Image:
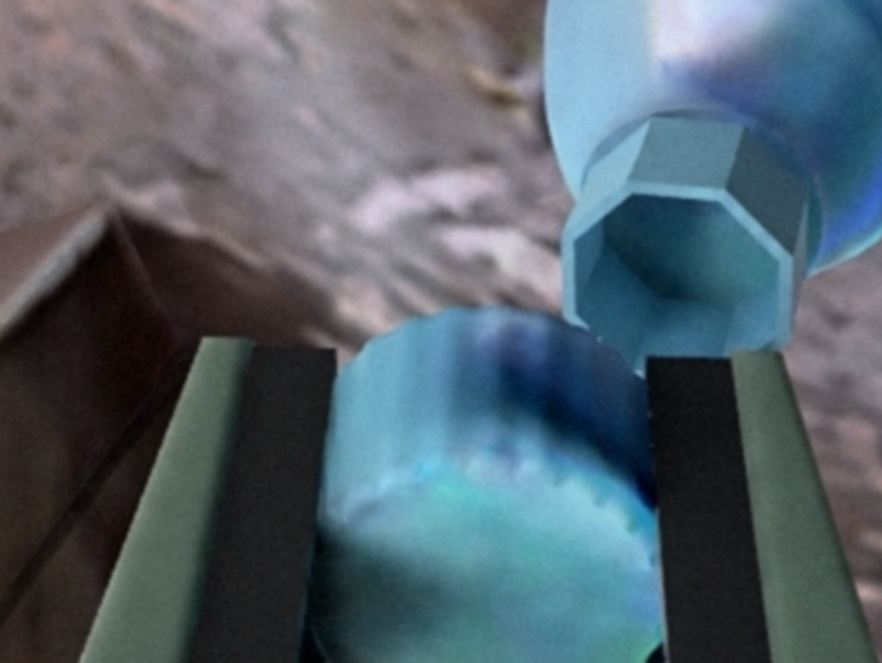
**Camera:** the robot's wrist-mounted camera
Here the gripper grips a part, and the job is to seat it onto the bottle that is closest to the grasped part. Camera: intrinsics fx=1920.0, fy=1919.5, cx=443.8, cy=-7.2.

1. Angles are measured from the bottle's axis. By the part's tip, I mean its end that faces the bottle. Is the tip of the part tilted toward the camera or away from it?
toward
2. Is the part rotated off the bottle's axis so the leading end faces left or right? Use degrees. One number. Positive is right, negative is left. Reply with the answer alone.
-14
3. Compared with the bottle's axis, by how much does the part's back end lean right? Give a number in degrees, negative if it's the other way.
14
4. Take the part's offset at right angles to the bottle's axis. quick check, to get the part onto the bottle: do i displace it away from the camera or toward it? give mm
away from the camera, 0.7 mm
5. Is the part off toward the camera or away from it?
toward
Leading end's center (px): (490, 442)
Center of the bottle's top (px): (675, 288)
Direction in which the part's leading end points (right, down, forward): [0.04, -0.48, 0.88]
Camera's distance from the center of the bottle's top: 21.0 cm
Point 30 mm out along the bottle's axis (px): (623, 449)
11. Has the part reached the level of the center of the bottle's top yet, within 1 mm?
No
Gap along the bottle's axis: 37.4 mm
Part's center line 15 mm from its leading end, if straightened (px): (445, 545)
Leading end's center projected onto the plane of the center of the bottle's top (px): (576, 243)
